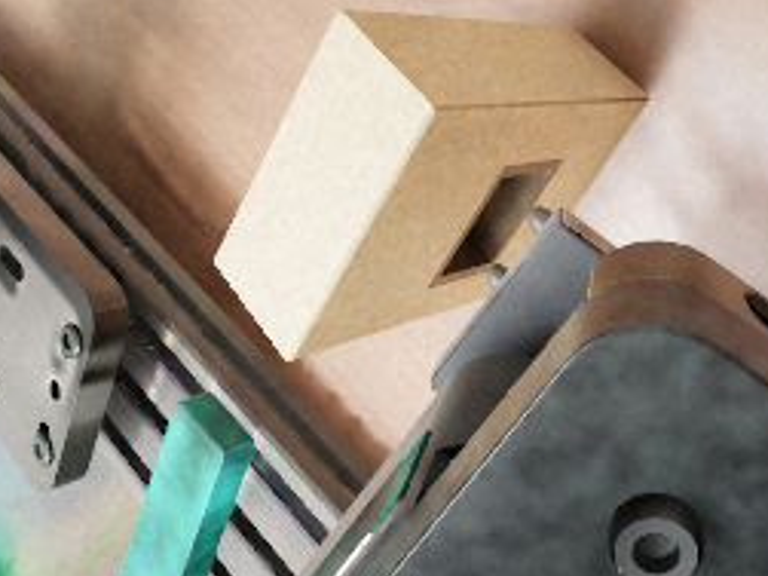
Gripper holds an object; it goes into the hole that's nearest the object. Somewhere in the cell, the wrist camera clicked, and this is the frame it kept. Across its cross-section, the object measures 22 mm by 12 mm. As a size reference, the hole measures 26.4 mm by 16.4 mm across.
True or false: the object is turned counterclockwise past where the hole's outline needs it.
False
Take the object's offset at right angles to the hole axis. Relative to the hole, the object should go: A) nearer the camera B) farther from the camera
B
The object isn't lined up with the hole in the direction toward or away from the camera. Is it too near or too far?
Too near
